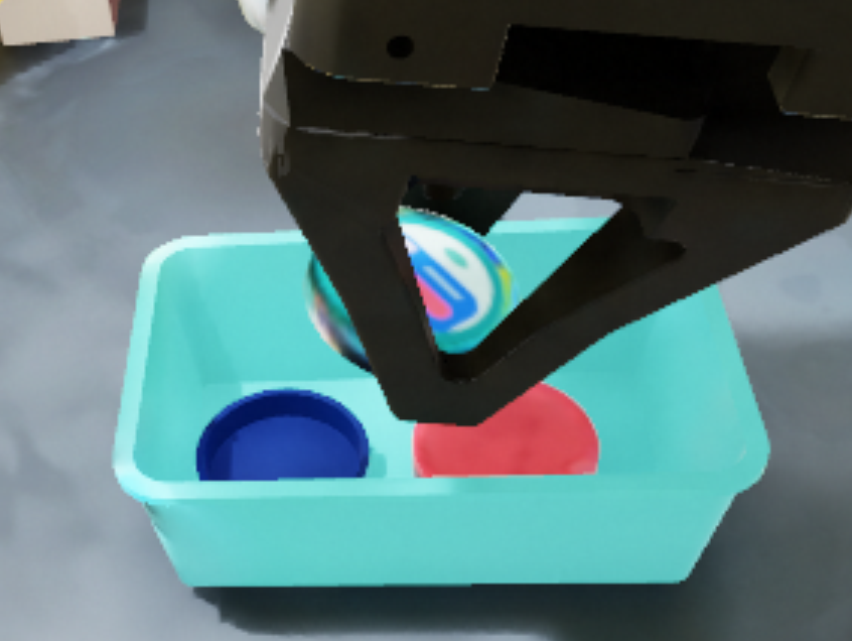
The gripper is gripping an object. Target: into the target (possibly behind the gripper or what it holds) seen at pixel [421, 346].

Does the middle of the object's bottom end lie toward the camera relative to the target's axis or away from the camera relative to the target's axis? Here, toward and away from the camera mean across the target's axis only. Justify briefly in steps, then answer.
Leading end at (408, 304), target at (421, 346)
Gap along the axis ≈ 15.9 mm
Pushed straight in, it lands at (408, 369)
Its miss has a component of 22.6 px toward the camera
Scale that way ≈ 3.96 px/mm
Offset = 22.6 / 3.96 = 5.7 mm
Answer: toward

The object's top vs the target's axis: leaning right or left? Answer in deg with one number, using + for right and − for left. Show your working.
Leading end at (408, 304)
10 mm back along its center line: (424, 262)
If it were straight, that would be at (408, 259)
The difference has a component of 16.8 px right
At about 6.21 px/mm, that's 16.8 / 6.21 = 2.7 mm
Its top leans asin(2.7 / 10) = 16° that way, so its leading end points left
Answer: +16

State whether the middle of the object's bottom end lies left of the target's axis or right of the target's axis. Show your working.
Leading end at (408, 304), target at (421, 346)
Gap along the axis ≈ 15.9 mm
Pushed straight in, it lands at (408, 369)
Its miss has a component of 12.9 px left
Scale that way ≈ 5.64 px/mm
Offset = 12.9 / 5.64 = 2.3 mm
Answer: left

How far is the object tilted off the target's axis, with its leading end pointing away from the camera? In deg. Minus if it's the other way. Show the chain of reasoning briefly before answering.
Leading end at (408, 304)
10 mm back along its center line: (424, 262)
If it were straight, that would be at (408, 259)
The difference has a component of 2.0 px toward the camera
At about 4.02 px/mm, that's 2.0 / 4.02 = 0.5 mm
Its top leans asin(0.5 / 10) = 3° that way, so its leading end points away from the camera
Answer: +3

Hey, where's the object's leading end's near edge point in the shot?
(406, 385)

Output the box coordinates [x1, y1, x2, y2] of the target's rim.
[128, 225, 755, 484]

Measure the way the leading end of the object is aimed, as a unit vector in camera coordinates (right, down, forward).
[-0.15, 0.65, 0.75]

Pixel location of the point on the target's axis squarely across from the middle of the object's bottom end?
(421, 281)

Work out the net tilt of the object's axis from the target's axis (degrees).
16°

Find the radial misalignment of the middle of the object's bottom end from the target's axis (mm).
6.2 mm
